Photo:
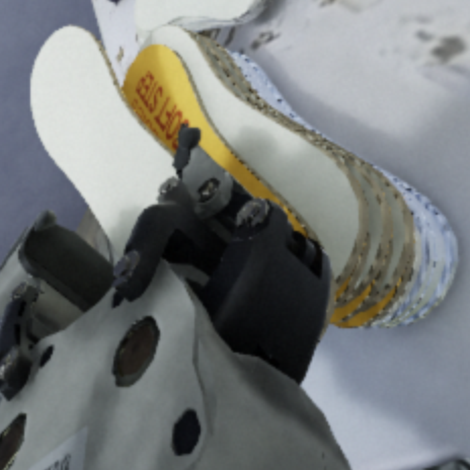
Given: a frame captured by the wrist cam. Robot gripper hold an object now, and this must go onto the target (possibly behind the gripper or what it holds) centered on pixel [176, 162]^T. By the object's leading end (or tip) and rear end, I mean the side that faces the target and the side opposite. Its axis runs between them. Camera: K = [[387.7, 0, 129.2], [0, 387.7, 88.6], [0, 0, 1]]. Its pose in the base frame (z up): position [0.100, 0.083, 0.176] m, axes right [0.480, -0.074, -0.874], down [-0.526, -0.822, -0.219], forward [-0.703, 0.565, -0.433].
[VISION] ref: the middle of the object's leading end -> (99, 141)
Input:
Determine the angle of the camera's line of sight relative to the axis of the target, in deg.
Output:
56°
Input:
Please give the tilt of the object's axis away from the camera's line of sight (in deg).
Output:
51°
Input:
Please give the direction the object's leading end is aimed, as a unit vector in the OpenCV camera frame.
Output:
[0.72, 0.21, 0.66]
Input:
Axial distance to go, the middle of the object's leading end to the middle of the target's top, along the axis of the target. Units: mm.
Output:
32 mm
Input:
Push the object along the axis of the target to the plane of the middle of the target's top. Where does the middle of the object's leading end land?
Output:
(148, 149)
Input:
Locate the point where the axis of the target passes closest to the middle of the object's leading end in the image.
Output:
(121, 153)
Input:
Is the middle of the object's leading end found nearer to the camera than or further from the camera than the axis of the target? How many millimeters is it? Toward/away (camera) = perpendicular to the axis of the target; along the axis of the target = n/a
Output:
Further, 31 mm
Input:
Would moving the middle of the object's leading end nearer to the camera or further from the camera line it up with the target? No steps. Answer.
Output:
Nearer
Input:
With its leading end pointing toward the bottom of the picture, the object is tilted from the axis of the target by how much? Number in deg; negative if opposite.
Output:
-1
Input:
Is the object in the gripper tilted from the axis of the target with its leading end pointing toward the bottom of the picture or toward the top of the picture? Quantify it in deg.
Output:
Up, 1°
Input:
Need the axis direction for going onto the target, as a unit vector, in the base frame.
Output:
[0.00, 0.00, -1.00]
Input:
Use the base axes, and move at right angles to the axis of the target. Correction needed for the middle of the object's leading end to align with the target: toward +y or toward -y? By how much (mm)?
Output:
-y, 18 mm
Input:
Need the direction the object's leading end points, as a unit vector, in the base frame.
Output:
[-0.23, 0.15, -0.96]
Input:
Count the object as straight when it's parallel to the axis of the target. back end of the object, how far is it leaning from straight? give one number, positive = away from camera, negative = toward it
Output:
-16°
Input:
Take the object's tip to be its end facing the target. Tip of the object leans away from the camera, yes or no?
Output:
Yes
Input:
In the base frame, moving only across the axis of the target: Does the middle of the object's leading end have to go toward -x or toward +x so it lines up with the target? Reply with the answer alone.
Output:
+x
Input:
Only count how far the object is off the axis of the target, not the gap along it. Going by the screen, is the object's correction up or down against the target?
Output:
The correction is down on the screen.
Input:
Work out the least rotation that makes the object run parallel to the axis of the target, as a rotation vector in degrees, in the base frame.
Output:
[-8, -14, 0]
